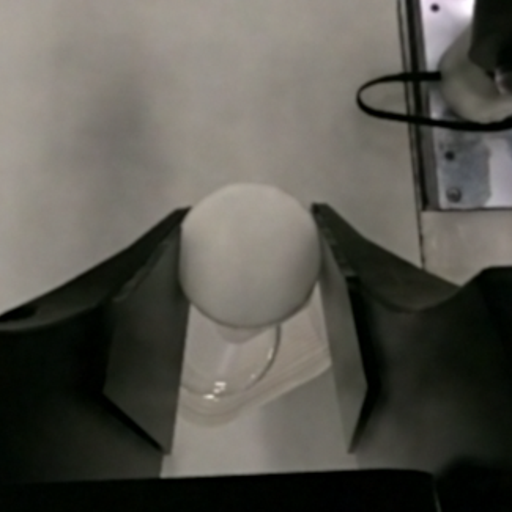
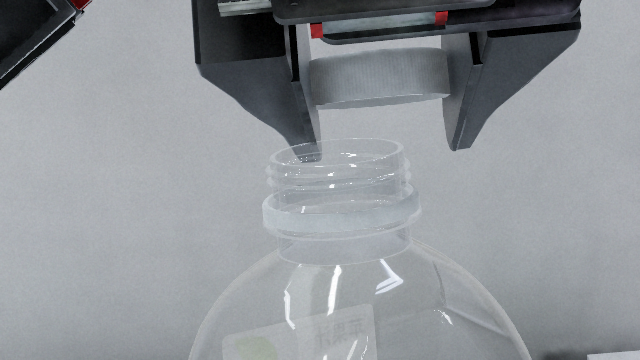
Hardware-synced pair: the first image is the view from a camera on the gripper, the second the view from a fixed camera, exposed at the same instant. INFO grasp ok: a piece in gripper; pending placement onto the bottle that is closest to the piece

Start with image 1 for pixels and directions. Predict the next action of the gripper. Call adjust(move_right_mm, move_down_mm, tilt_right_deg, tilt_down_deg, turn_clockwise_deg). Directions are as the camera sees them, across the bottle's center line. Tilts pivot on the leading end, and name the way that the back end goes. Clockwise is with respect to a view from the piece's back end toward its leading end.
adjust(-11.7, 23.1, 1, 13, 0)
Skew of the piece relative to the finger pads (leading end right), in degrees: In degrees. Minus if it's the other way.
-0.3
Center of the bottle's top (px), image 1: (211, 337)
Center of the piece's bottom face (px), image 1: (250, 258)
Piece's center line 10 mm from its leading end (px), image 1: (248, 251)
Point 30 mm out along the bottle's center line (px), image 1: (194, 365)
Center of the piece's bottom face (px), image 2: (379, 102)
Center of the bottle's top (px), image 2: (336, 151)
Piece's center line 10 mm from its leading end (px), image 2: (375, 65)
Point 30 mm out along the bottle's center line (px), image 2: (326, 35)
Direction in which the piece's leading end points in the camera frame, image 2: [0.09, 1.00, -0.01]
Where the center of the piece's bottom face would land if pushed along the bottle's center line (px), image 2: (381, 131)
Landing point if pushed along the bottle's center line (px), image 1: (252, 256)
